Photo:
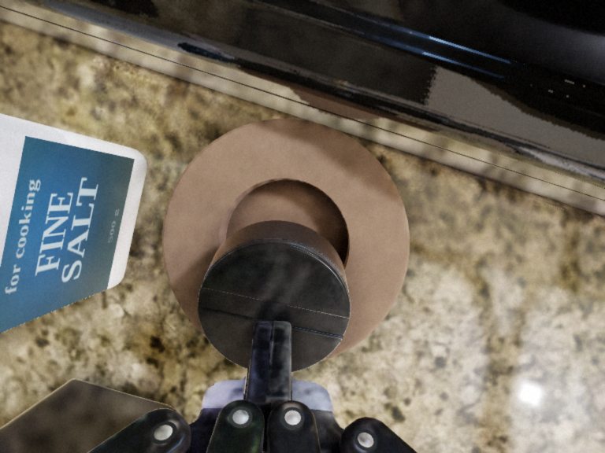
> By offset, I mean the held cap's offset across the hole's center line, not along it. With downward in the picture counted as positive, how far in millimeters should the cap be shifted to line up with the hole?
-14.8 mm

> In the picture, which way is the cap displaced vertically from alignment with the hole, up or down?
Down

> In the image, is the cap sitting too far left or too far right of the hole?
Left

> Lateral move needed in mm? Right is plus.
1.4 mm

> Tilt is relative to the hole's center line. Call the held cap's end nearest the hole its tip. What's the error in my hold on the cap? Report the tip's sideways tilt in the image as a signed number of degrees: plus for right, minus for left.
-3°

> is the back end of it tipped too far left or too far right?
right

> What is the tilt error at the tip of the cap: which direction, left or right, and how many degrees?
Left, 3°

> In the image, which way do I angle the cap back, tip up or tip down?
Tip down
